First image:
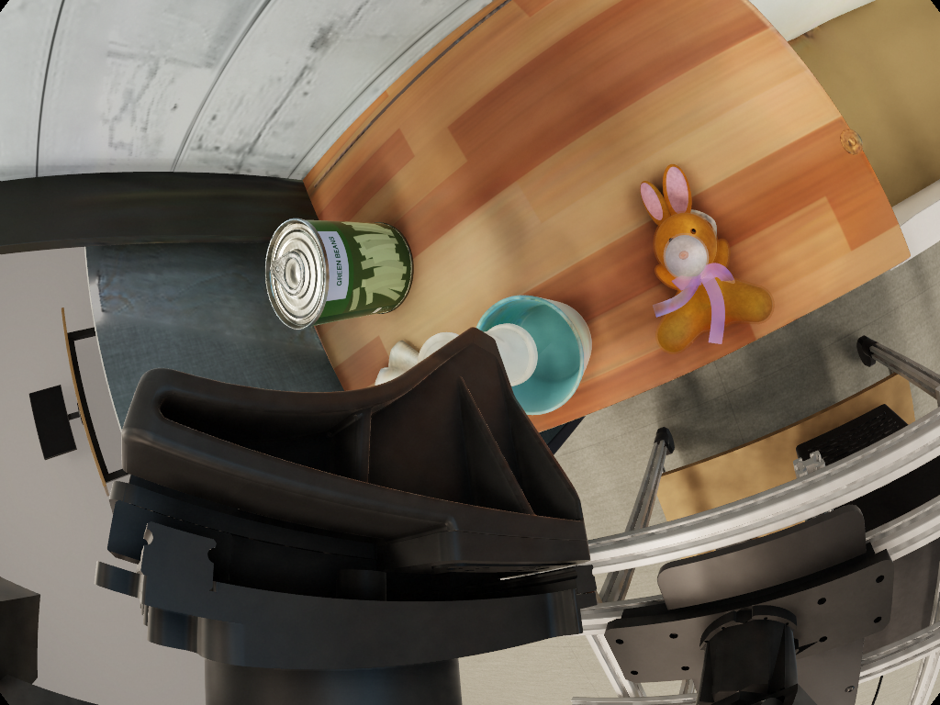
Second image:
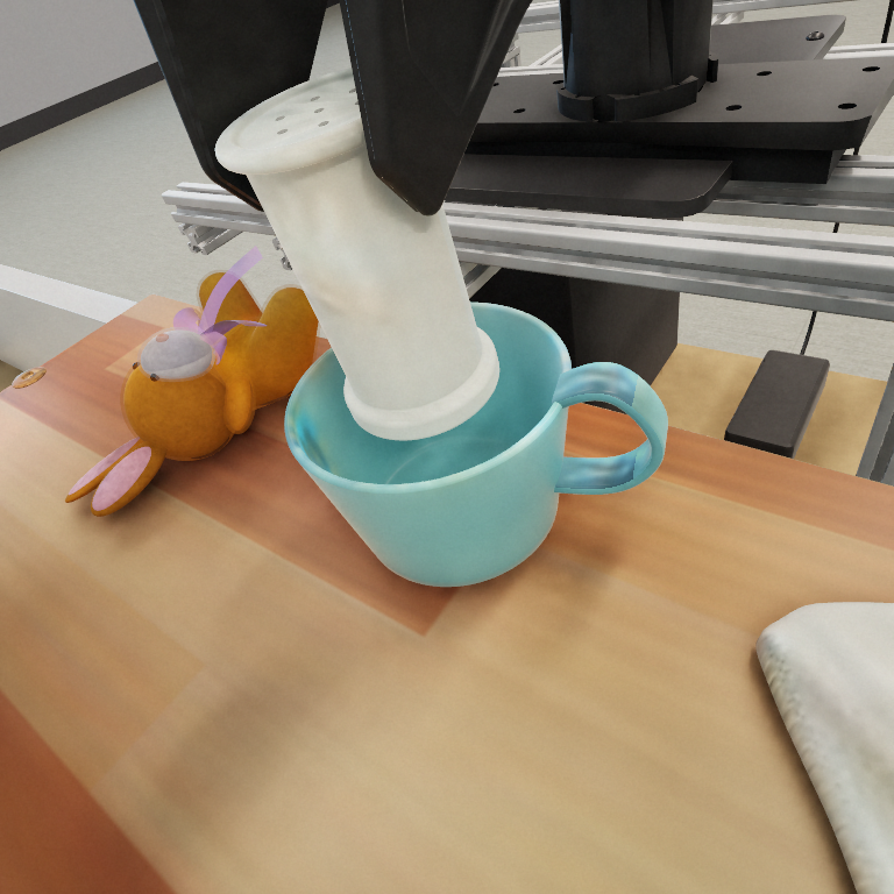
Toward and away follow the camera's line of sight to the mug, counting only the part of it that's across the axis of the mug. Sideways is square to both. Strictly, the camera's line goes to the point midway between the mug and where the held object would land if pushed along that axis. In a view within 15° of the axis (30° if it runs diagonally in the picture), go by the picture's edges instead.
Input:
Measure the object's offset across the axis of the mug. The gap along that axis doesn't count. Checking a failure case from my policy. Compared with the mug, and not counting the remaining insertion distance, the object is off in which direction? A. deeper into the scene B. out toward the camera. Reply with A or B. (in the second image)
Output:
B

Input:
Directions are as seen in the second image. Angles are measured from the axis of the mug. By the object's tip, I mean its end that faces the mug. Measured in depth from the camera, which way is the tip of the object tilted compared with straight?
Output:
Away from the camera

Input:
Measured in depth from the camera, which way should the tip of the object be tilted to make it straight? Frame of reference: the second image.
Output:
Toward the camera

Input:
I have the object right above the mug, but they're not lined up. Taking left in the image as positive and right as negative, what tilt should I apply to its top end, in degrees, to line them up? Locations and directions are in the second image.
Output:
-3°
